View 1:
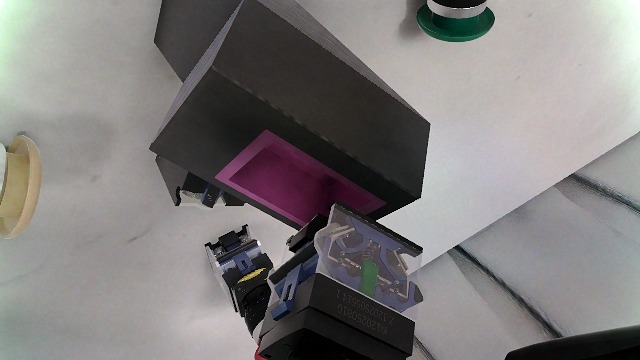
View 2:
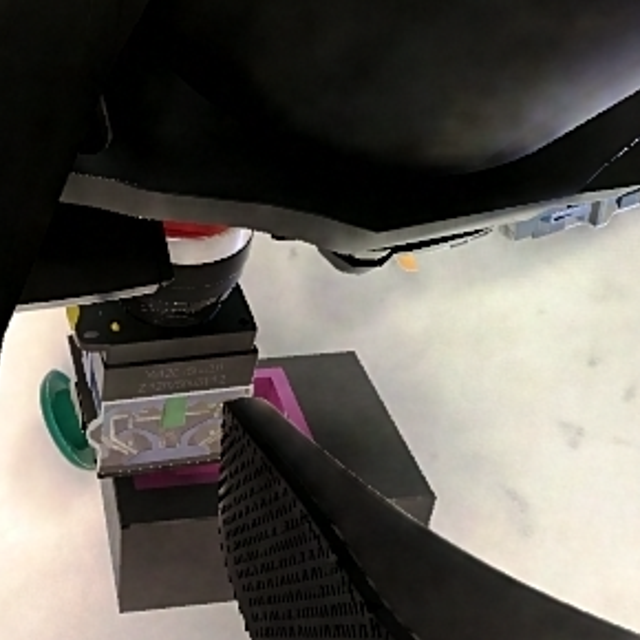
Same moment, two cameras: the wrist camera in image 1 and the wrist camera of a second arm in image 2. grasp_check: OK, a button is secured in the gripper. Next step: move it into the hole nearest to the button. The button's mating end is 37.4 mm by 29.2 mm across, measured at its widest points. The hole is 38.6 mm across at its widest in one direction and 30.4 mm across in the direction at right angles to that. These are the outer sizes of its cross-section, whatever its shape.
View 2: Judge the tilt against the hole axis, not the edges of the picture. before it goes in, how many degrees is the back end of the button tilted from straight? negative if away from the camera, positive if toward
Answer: +4°
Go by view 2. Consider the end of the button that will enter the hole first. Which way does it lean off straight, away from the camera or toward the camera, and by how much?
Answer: Away from the camera, 4°
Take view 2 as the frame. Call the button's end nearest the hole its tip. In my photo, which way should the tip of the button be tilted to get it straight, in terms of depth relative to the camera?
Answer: Toward the camera
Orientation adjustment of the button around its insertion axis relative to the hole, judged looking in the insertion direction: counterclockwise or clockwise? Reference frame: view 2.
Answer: clockwise
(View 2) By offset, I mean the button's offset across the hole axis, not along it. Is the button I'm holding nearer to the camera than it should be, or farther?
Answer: It's nearer than it should be.
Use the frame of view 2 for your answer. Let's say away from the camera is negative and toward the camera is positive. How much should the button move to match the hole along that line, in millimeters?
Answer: -15 mm
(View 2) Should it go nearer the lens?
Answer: No
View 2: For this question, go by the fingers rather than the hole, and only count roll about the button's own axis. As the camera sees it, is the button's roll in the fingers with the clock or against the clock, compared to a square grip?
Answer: with the clock
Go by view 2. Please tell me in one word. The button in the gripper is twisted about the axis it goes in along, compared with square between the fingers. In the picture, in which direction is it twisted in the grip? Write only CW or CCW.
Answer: CW
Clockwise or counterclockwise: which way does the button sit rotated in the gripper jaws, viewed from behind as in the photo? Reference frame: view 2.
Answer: Clockwise
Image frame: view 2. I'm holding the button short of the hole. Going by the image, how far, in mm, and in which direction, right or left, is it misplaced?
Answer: 15 mm, left
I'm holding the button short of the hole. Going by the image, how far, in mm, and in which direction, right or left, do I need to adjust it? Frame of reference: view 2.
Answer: 15 mm, right
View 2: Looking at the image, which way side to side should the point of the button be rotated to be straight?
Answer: Right
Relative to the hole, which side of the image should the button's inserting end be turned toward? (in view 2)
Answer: Right
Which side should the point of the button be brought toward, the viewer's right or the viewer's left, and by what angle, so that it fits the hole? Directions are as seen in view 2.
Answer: The viewer's right, 4°
